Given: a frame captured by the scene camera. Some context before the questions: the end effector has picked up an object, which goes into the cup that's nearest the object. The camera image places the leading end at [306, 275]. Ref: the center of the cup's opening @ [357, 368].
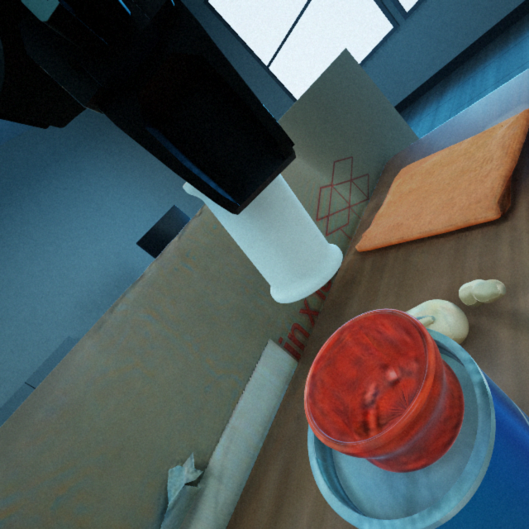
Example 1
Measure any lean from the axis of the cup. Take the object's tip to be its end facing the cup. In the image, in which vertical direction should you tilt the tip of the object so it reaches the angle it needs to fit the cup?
Up
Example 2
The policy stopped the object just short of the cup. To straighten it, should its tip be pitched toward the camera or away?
Its tip should be pitched toward the camera.
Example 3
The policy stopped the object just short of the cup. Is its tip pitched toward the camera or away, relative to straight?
Its tip is pitched away from the camera.
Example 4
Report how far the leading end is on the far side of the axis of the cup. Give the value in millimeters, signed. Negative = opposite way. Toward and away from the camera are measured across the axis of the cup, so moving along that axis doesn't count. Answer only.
19.6
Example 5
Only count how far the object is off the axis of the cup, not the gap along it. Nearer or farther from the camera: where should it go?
nearer
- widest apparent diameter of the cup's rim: 139 px
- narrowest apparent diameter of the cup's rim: 101 px
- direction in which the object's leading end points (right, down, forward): [0.59, 0.75, 0.30]
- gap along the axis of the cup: 25.8 mm
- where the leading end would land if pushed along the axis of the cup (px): [353, 317]
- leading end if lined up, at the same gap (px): [300, 320]
